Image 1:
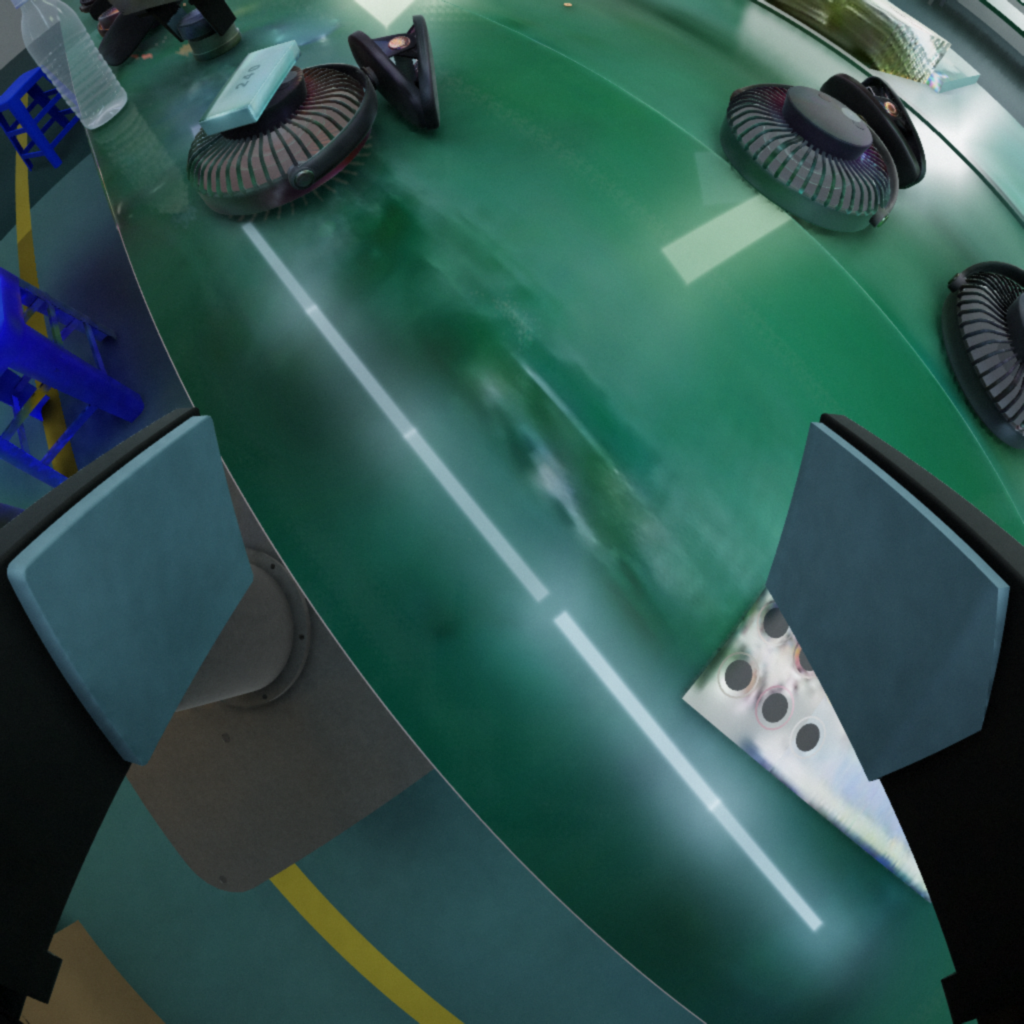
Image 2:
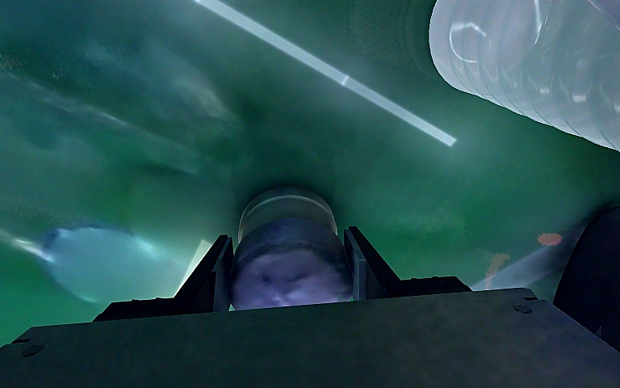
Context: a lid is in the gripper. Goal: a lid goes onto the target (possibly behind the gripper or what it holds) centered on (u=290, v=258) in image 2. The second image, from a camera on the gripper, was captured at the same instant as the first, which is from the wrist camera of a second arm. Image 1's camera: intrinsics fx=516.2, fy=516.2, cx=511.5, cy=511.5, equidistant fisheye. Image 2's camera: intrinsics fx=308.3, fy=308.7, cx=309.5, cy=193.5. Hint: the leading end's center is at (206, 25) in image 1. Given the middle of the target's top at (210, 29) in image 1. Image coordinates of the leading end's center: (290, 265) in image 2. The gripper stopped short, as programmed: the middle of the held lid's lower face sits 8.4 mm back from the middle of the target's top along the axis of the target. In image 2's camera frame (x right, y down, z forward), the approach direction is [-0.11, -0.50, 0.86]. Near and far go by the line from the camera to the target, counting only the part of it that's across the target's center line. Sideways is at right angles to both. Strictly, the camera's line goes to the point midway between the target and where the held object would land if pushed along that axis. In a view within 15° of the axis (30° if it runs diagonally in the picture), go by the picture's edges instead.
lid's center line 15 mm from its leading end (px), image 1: (201, 16)
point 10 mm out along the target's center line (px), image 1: (207, 23)
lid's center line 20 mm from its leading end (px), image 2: (291, 293)
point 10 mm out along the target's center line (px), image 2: (291, 271)
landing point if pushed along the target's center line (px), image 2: (290, 255)
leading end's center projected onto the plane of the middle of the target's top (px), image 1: (208, 30)

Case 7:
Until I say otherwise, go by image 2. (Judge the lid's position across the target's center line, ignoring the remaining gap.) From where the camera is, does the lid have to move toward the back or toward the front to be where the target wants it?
back

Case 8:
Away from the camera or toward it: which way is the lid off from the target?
toward

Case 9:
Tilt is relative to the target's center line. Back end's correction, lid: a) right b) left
a

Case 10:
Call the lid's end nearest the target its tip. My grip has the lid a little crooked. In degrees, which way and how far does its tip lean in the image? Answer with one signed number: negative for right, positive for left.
-1.7°

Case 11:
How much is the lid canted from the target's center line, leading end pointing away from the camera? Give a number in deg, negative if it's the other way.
1.0

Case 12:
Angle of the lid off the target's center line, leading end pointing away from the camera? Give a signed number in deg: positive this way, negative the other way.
1.0
